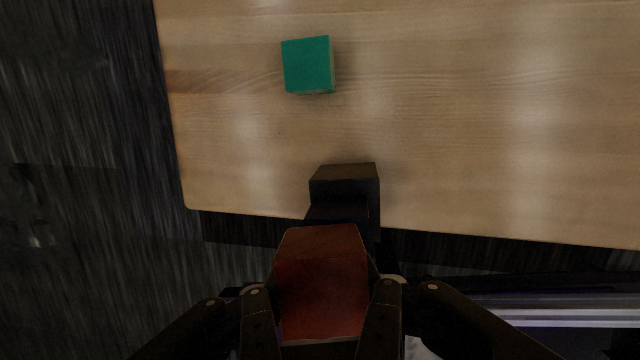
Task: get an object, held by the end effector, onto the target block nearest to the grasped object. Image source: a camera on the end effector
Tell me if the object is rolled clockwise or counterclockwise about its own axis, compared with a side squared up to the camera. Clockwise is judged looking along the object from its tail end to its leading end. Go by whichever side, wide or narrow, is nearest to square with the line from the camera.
counterclockwise
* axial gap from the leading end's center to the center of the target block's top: 9.1 mm
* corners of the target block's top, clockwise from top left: (302, 218), (369, 218), (370, 276), (309, 273)

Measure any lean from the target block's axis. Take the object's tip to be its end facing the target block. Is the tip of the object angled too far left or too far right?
Too far left

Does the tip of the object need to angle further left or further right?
Further right
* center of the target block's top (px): (337, 247)
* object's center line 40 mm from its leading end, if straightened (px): (314, 298)
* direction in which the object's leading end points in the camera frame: [0.02, -0.15, 0.99]
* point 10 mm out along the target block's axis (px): (336, 255)
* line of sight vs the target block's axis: 33°
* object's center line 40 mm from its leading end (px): (324, 290)
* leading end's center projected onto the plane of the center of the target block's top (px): (325, 250)

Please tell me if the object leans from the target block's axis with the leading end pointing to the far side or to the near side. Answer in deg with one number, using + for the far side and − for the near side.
9

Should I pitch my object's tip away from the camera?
No.

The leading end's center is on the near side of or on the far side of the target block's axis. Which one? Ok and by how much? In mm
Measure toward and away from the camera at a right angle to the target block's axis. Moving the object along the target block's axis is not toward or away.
far side, 4.5 mm

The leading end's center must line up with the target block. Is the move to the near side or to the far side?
near side

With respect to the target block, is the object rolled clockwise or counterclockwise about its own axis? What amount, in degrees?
counterclockwise, 1°
